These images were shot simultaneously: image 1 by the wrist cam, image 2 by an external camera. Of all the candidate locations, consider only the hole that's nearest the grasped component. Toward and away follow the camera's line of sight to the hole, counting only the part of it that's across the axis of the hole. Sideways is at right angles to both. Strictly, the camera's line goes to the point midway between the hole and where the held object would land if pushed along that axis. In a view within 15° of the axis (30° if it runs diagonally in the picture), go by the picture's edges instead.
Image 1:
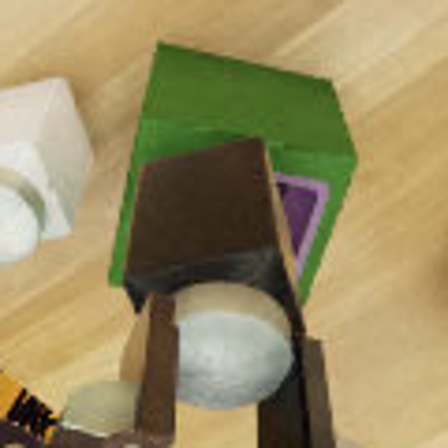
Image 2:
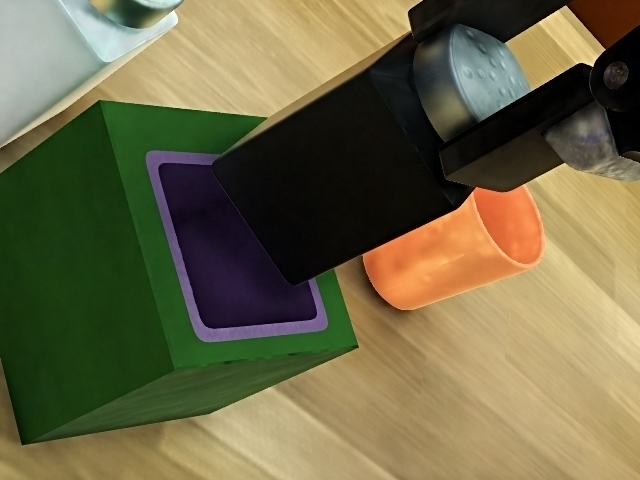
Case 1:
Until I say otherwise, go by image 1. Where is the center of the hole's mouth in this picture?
(237, 232)

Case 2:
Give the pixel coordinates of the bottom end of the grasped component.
(215, 199)

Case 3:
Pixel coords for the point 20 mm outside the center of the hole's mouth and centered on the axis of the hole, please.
(238, 273)

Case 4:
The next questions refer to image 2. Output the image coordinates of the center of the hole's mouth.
(240, 243)

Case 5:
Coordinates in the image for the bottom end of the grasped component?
(281, 199)

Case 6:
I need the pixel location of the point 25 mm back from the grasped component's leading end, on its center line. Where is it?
(356, 158)

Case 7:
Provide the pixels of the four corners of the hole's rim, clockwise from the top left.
(154, 161), (273, 168), (320, 319), (203, 330)

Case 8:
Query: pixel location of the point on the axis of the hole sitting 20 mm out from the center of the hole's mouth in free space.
(299, 210)

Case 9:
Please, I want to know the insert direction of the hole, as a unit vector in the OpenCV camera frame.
[-0.71, 0.38, 0.60]

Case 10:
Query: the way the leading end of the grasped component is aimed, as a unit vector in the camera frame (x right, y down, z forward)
[-0.71, 0.36, 0.60]

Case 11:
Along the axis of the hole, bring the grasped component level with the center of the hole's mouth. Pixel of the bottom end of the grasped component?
(267, 207)

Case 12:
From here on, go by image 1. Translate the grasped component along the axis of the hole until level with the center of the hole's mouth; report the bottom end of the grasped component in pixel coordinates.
(215, 189)

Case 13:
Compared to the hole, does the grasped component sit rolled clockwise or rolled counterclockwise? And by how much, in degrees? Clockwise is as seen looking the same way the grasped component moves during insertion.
28.0 degrees counterclockwise

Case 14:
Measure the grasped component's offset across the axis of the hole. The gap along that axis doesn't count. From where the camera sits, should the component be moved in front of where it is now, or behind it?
behind

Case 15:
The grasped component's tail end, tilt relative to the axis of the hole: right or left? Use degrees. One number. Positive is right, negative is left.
1.0

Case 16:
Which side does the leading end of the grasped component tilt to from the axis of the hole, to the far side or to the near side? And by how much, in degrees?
0.3 degrees to the near side

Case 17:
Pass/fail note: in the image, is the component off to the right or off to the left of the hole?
Off to the left

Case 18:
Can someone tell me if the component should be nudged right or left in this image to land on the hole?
It should be nudged right.

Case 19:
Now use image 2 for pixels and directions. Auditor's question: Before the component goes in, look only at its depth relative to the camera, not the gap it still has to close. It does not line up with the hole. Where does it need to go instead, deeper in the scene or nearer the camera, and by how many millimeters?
Nearer the camera, 15.8 mm

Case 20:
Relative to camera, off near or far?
Far
